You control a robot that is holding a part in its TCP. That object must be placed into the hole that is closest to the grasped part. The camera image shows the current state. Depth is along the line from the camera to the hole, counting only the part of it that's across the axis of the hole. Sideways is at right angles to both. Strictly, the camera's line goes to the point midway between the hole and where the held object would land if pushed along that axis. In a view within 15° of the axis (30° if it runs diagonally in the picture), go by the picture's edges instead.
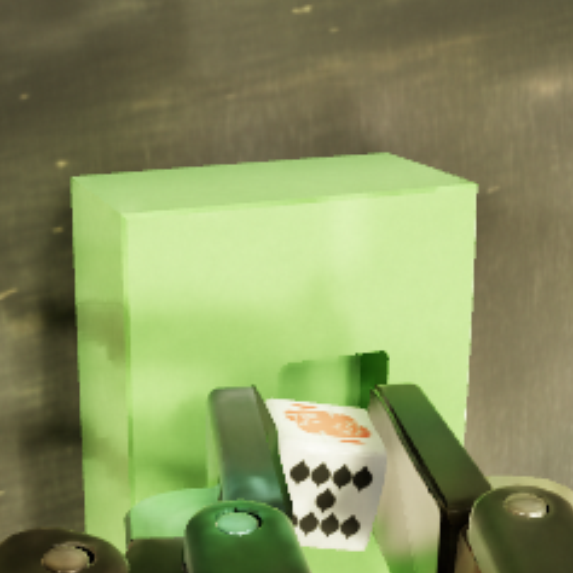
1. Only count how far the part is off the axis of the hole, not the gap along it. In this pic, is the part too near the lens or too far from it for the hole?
Too near
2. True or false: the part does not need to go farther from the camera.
False
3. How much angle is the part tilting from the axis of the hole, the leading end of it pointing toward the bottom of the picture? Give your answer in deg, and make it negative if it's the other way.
-12
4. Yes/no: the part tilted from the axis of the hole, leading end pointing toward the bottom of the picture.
no
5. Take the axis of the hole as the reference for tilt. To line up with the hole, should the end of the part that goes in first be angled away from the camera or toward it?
toward
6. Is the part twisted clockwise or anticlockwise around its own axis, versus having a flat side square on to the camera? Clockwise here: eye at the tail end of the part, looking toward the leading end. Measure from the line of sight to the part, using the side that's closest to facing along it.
clockwise
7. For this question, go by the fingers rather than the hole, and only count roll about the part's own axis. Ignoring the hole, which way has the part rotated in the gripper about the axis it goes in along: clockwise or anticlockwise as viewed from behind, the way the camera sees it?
clockwise
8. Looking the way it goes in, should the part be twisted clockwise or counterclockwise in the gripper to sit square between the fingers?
It should be twisted counterclockwise in the gripper.
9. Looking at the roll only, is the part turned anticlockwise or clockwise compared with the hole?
clockwise
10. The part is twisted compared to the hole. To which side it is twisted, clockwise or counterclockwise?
Clockwise
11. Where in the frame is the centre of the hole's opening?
(333, 413)
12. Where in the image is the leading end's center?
(305, 449)
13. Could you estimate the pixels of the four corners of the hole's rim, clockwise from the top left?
(277, 364), (389, 349), (384, 459), (276, 478)
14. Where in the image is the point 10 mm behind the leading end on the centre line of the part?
(316, 480)
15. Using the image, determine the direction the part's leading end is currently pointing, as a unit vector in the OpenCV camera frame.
[-0.03, -0.27, 0.96]
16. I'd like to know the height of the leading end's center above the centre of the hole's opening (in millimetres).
5
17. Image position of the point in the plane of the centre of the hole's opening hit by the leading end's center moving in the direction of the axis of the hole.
(291, 436)
